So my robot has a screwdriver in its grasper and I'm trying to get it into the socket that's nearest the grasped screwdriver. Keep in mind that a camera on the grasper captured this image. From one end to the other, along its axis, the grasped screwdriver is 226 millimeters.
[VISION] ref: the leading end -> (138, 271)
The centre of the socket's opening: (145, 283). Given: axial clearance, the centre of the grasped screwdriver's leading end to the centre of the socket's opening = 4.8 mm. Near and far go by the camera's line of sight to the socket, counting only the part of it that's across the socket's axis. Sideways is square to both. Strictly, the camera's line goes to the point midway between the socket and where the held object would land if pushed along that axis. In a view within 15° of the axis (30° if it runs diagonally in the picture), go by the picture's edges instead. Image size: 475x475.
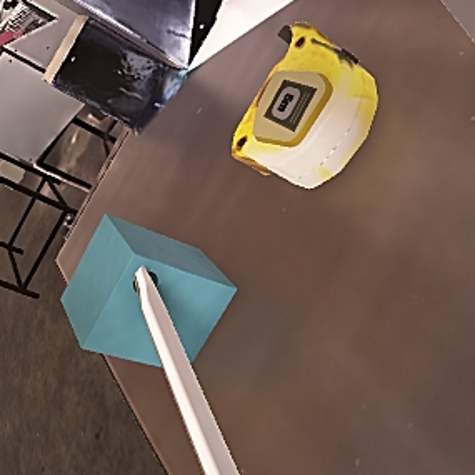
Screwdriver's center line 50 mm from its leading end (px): (174, 368)
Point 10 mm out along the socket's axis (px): (154, 296)
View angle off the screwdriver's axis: 36°
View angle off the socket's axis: 37°
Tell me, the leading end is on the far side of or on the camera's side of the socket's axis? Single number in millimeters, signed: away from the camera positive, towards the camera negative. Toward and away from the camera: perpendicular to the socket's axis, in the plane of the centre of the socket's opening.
-9.5
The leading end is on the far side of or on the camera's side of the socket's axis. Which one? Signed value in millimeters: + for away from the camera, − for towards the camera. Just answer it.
-9.5
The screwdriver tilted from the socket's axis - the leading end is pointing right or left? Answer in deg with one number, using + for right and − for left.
+9
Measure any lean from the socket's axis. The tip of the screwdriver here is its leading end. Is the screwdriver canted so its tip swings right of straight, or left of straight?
Right
